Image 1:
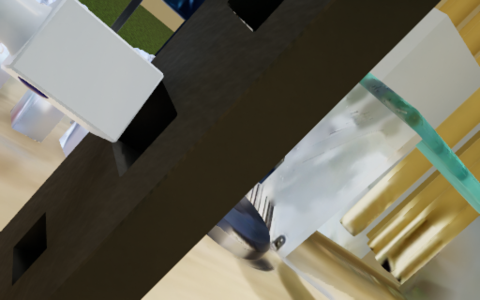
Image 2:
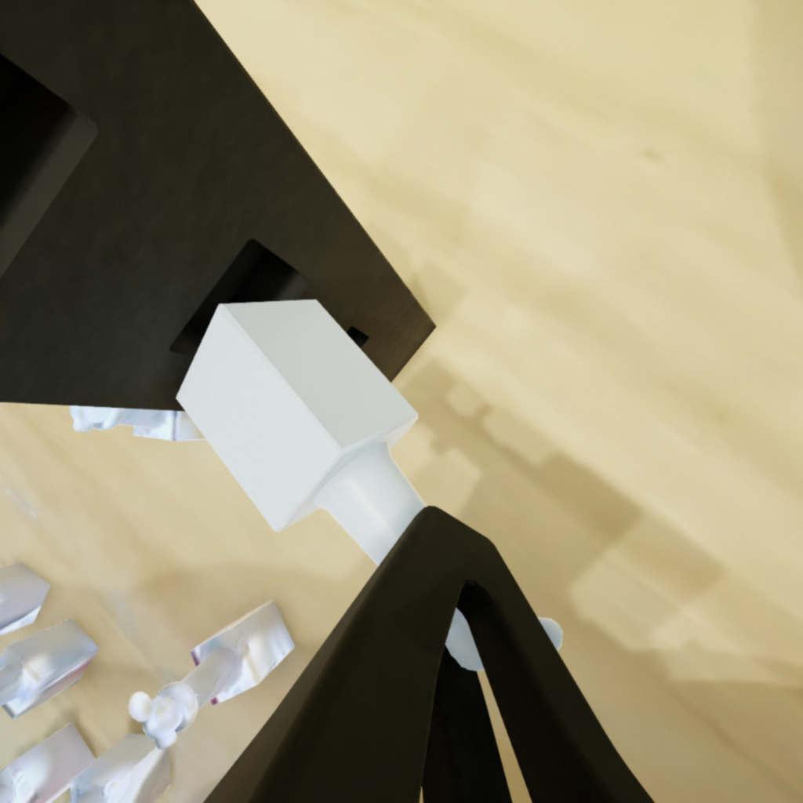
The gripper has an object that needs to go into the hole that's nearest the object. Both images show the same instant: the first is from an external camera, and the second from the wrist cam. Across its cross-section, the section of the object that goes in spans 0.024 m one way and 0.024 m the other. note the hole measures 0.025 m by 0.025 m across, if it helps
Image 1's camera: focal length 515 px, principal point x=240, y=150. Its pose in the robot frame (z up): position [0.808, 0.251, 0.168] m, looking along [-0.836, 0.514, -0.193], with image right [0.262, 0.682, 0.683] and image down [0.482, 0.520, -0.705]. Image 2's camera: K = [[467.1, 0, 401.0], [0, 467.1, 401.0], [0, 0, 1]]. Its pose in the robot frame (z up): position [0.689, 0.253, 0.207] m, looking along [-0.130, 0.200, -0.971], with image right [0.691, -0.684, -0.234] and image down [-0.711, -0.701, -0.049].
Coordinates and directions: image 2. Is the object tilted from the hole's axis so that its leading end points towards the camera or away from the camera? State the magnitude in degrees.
0°

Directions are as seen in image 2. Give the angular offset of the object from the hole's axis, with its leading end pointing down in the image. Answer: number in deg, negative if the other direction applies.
-8

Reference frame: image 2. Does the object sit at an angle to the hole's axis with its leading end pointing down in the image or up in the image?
Up

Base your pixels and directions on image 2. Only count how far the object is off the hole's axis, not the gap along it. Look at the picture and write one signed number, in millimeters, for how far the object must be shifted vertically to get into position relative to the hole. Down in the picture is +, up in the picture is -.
-5 mm

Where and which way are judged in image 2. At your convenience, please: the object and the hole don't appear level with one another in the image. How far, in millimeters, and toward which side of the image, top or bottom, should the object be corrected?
Toward the top, 5 mm

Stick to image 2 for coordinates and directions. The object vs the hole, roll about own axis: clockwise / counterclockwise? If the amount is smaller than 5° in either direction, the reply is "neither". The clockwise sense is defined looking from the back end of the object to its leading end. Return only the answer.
Counterclockwise

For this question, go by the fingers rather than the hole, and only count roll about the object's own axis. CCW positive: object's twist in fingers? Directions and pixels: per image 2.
+5°

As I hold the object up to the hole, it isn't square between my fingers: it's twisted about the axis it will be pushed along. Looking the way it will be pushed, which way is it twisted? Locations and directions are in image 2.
Counterclockwise
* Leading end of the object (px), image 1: x=127, y=106
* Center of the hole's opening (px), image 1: x=141, y=125
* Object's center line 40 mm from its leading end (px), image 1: x=8, y=13
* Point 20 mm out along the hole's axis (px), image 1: x=84, y=88
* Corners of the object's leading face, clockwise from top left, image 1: x=137, y=74, x=165, y=75, x=115, y=144, x=92, y=134
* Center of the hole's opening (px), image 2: x=247, y=311
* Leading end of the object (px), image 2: x=247, y=345
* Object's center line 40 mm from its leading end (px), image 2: x=376, y=503
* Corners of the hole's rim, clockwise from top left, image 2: x=251, y=236, x=311, y=281, x=245, y=368, x=166, y=350
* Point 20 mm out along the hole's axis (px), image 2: x=318, y=374
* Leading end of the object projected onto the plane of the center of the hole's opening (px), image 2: x=230, y=330
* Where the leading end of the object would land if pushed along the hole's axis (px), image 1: x=140, y=114

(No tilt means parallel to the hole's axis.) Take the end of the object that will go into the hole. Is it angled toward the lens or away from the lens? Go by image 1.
Toward the lens

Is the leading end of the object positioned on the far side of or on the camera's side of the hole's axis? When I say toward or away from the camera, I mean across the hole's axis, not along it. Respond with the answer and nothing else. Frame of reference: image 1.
Far side

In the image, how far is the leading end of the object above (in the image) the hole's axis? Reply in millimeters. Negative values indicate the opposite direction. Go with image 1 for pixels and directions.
2

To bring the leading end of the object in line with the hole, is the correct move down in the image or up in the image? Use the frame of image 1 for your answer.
Down
